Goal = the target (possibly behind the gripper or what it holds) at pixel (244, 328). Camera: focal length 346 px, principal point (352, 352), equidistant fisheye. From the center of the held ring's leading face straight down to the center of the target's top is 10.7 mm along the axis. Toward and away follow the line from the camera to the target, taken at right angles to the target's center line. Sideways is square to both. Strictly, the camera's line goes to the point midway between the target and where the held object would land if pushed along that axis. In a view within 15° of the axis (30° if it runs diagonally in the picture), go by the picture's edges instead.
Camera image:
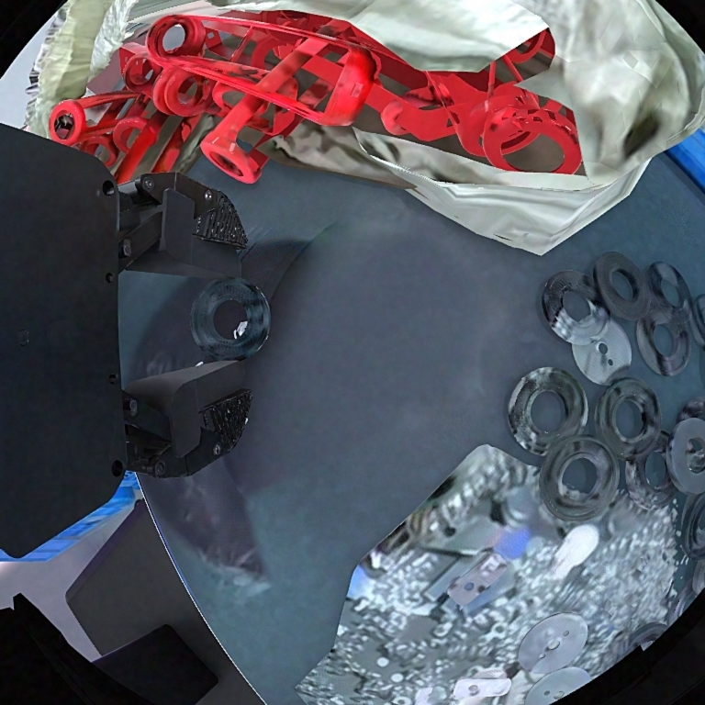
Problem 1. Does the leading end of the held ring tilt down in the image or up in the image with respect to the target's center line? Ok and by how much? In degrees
12° up
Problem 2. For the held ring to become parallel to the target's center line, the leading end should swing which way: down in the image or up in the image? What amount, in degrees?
12° down
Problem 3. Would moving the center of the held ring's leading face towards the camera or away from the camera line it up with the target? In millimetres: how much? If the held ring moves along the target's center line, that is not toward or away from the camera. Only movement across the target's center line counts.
3.4 mm towards
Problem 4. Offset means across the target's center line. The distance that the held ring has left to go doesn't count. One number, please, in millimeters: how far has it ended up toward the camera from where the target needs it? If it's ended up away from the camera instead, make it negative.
-3.4 mm
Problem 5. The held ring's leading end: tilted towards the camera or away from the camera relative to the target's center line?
Away
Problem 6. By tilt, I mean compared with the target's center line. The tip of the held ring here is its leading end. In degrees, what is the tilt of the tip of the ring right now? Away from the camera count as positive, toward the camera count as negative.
+19°
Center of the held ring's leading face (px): (231, 319)
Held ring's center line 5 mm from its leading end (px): (228, 319)
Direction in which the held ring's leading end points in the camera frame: [0.02, -0.09, 1.00]
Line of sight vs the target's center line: 34°
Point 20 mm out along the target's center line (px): (227, 315)
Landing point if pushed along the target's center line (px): (239, 326)
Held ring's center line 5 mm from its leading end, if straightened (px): (227, 316)
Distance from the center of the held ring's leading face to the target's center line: 3.4 mm
